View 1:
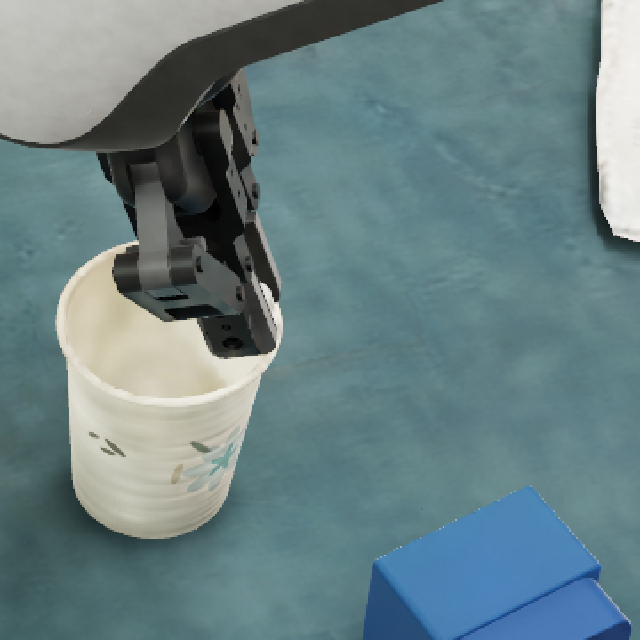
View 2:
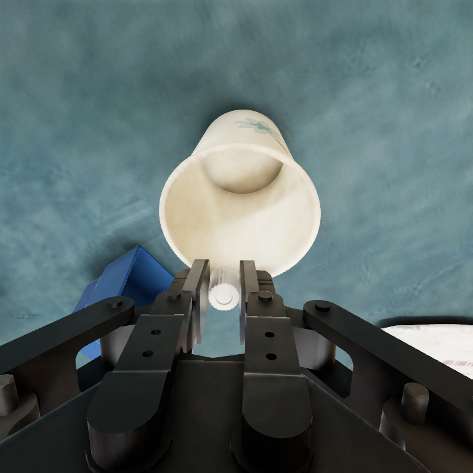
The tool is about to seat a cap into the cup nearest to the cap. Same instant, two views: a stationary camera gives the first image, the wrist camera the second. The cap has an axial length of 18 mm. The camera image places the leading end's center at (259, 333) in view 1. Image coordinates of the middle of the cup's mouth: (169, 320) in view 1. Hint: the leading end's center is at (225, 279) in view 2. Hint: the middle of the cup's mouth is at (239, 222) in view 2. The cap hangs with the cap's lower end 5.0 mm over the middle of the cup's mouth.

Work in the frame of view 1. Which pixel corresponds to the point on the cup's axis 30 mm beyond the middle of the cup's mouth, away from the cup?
(173, 258)
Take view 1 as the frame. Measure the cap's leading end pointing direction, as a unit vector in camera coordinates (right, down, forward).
[0.16, 0.69, 0.71]
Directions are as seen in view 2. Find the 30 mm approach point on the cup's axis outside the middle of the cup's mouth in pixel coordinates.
(239, 263)
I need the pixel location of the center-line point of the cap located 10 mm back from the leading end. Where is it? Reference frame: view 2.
(224, 288)
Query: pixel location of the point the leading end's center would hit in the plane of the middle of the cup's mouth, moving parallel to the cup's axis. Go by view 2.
(225, 272)
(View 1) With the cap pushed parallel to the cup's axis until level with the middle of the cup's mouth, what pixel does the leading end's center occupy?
(258, 343)
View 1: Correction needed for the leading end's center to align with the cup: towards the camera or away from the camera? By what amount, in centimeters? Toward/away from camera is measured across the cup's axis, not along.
Away, 0.68 cm
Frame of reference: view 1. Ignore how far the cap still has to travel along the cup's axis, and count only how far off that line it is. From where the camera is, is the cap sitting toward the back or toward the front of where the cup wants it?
front
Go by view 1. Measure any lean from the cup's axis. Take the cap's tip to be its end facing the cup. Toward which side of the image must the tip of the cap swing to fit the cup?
Left
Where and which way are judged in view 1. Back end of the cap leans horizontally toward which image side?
Left
